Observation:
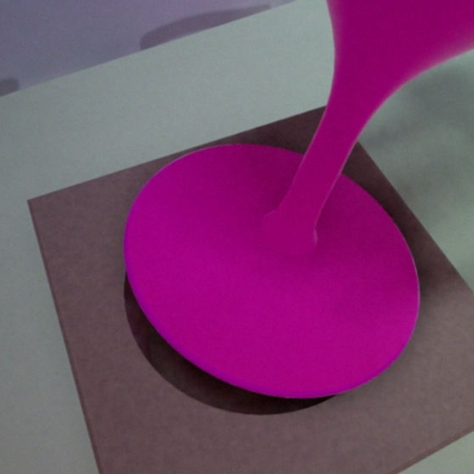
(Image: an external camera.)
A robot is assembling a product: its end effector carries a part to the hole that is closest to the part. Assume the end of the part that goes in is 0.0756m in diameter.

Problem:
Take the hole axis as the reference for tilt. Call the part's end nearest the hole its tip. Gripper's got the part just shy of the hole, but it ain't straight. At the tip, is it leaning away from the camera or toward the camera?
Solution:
Toward
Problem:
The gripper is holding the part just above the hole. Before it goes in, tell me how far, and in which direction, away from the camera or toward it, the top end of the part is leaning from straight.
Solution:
7 degrees, away from the camera
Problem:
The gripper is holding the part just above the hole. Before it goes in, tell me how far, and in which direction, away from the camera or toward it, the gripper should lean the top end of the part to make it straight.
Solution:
7 degrees, toward the camera
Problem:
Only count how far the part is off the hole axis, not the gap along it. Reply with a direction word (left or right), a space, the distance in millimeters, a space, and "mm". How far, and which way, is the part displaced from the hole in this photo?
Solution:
right 4.3 mm
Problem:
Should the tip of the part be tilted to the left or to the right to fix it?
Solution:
The tip should be tilted to the right.
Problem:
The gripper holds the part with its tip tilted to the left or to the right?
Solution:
The tip is tilted to the left.
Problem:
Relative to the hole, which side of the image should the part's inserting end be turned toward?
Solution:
Right
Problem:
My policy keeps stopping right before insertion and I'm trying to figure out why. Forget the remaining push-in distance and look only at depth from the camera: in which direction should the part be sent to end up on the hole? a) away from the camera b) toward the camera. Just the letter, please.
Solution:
a
